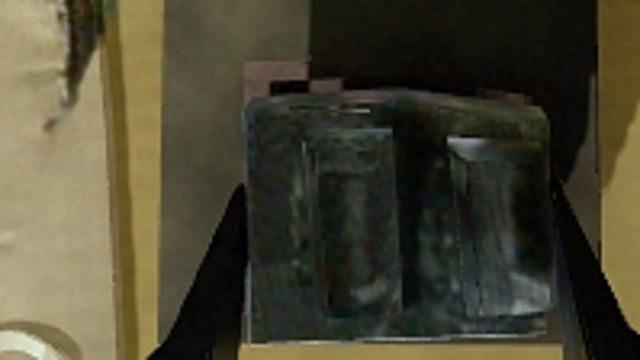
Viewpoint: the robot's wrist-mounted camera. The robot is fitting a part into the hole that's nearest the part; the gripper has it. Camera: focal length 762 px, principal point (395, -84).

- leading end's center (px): (398, 199)
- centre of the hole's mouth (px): (399, 183)
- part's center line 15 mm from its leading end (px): (397, 236)
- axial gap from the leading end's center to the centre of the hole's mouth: 12.0 mm
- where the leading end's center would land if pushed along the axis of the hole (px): (398, 181)

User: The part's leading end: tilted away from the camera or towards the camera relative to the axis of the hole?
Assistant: towards

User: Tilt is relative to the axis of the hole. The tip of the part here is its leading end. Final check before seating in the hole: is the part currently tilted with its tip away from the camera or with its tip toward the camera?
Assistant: It is tilted with its tip 6° toward the camera.
